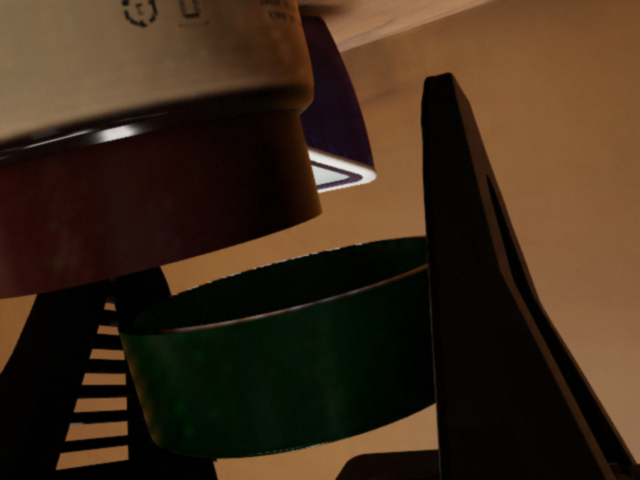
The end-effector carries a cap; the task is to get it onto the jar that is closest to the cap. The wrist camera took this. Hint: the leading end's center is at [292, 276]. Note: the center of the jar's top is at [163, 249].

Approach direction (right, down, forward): [-0.23, -0.97, -0.11]
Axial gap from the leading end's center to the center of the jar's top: 11.0 mm
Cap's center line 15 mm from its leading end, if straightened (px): [311, 352]
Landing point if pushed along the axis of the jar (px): [278, 220]
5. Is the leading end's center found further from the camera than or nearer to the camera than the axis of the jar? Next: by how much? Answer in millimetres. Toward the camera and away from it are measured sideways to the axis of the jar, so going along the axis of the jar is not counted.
Further, 1.4 mm
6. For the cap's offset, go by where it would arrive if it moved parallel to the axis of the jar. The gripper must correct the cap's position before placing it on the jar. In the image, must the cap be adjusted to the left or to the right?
To the left
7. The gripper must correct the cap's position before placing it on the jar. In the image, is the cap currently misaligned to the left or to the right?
To the right
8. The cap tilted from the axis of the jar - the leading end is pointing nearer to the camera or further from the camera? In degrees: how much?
Further, 1.1°
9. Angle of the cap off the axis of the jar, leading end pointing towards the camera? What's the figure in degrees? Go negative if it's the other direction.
-1.1
